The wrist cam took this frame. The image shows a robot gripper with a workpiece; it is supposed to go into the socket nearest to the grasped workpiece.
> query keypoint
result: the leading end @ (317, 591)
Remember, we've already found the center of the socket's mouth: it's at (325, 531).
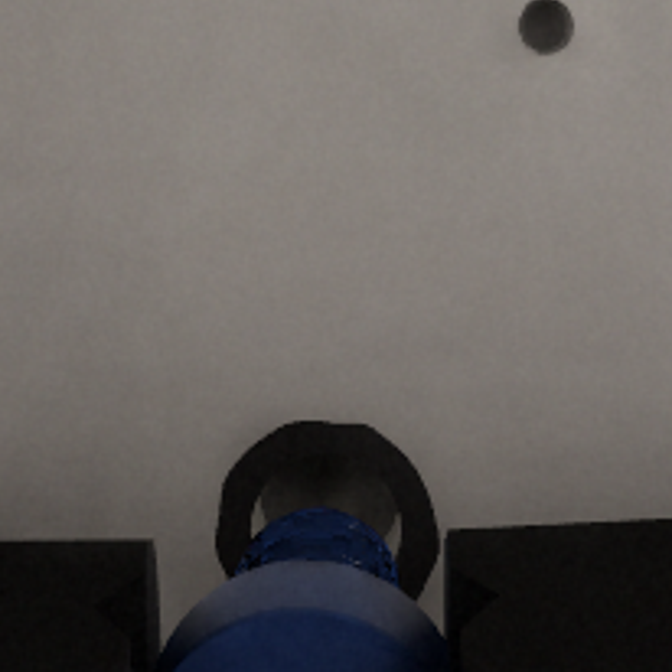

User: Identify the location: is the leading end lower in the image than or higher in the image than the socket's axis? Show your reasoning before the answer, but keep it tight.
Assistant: Leading end at (317, 591), socket at (325, 531)
Gap along the axis ≈ 20.9 mm
Pushed straight in, it lands at (328, 493)
Its miss has a component of 38.4 px up in the image
Scale that way ≈ 17.73 px/mm
Offset = 38.4 / 17.73 = 2.2 mm
Answer: higher
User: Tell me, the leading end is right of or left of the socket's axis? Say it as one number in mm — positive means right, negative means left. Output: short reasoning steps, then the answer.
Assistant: Leading end at (317, 591), socket at (325, 531)
Gap along the axis ≈ 20.9 mm
Pushed straight in, it lands at (328, 493)
Its miss has a component of 2.0 px right
Scale that way ≈ 17.09 px/mm
Offset = 2.0 / 17.09 = 0.1 mm
Answer: 0.1
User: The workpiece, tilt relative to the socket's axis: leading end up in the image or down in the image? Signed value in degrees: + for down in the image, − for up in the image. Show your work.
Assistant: Leading end at (317, 591)
10 mm back along its center line: (312, 648)
If it were straight, that would be at (310, 653)
The difference has a component of 5.2 px up in the image
At about 23.63 px/mm, that's 5.2 / 23.63 = 0.2 mm
Its back end leans asin(0.2 / 10) = 1° that way, so its leading end points down in the image
Answer: 1
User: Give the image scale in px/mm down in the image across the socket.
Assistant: 17.8
